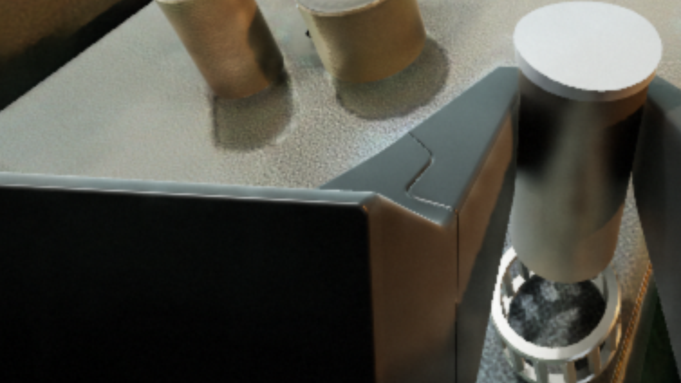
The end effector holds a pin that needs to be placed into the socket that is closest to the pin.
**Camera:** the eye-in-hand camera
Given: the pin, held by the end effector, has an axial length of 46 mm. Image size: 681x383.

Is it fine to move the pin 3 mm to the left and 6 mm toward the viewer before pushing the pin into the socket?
Not yet. Tilt the pin's upper end 9.1° to the left and 5.1° toward the viewer, pivoting on its bottom. Then make that move, and slide it straight in.
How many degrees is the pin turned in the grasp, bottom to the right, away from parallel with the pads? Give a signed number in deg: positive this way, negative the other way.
-0.2
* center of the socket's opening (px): x=553, y=289
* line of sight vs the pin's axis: 36.6°
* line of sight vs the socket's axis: 26.2°
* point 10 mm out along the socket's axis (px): x=548, y=262
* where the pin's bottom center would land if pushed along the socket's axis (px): x=565, y=256
